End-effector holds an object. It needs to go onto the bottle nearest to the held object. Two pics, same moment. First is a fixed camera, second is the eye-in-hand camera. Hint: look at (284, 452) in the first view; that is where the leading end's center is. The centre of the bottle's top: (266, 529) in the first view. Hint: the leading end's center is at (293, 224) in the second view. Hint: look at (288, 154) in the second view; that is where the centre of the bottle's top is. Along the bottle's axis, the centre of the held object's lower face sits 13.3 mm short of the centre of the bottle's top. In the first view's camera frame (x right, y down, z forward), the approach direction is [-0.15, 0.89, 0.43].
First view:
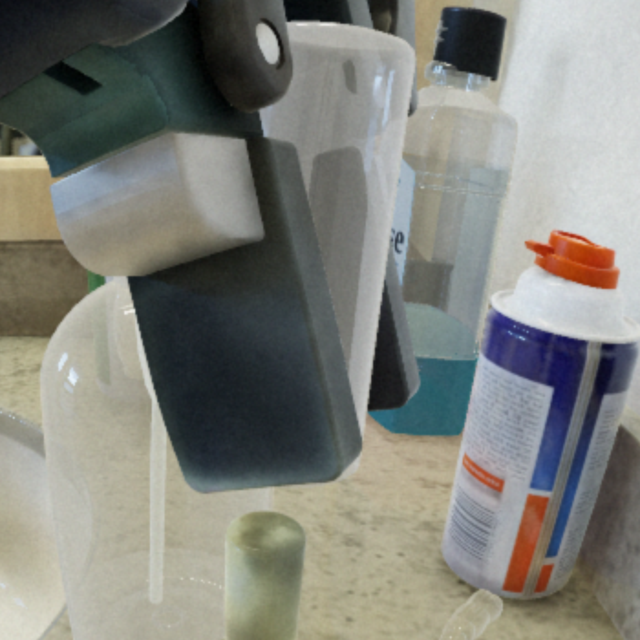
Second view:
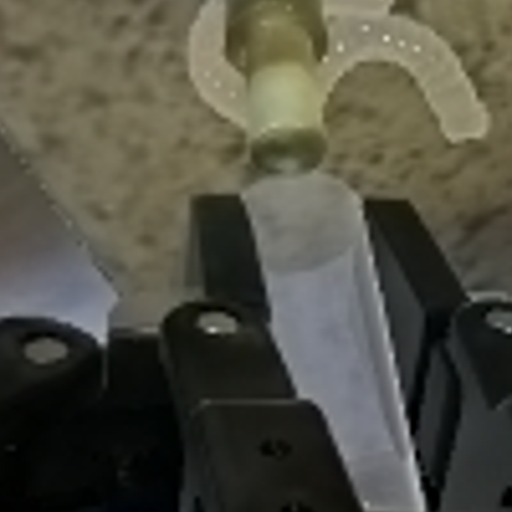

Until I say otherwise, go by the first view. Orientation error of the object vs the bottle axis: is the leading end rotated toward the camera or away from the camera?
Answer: toward
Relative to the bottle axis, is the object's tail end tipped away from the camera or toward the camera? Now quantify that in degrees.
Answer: away, 4°
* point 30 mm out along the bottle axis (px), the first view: (279, 332)
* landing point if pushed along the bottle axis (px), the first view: (278, 533)
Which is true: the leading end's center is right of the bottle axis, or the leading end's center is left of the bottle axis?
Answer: right
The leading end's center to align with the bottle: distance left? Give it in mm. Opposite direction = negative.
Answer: 2
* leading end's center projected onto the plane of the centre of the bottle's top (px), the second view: (287, 163)
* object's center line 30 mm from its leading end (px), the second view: (319, 384)
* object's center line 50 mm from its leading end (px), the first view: (323, 68)
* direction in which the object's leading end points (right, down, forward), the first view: [-0.14, 0.92, 0.37]
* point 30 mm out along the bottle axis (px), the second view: (300, 301)
